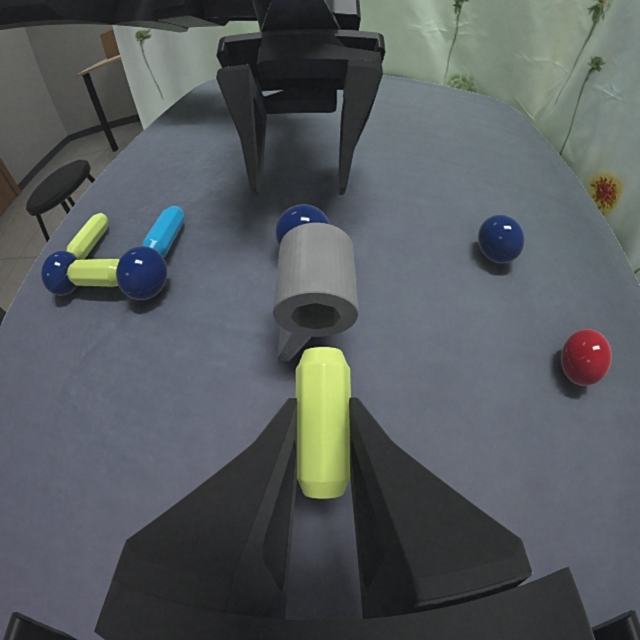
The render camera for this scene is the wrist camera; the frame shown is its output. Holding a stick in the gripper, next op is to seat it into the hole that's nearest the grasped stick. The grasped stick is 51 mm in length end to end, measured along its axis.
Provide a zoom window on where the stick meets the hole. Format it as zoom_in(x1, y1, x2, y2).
zoom_in(190, 180, 510, 500)
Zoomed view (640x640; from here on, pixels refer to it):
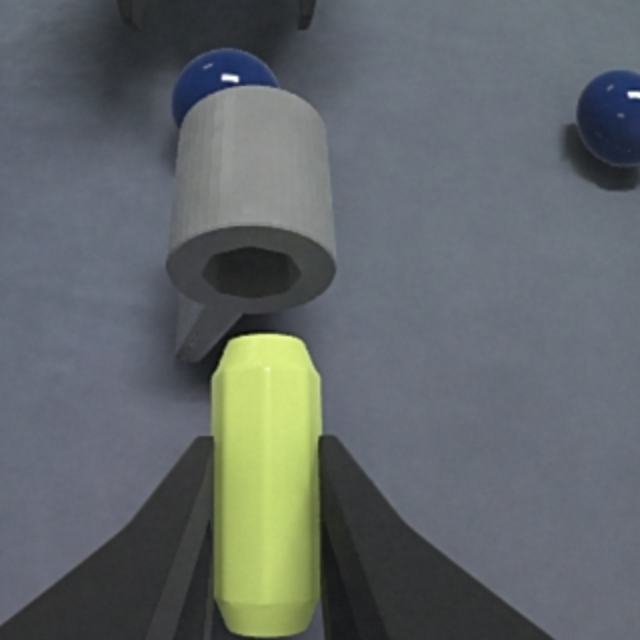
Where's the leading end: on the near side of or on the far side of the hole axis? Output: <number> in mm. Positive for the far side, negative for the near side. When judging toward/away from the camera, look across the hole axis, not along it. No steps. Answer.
-3.8
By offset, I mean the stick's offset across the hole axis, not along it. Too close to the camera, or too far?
Too close.
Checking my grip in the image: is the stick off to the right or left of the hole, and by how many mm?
Right, 2.7 mm
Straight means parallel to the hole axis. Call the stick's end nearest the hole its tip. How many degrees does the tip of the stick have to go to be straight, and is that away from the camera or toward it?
12°, away from the camera
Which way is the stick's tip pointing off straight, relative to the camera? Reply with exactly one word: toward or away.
toward
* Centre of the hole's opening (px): [251, 274]
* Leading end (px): [265, 342]
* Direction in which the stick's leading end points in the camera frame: [-0.01, -0.95, 0.32]
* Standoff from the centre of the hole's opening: 16.7 mm
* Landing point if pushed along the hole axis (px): [265, 264]
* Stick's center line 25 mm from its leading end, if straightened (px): [265, 478]
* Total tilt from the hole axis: 12°
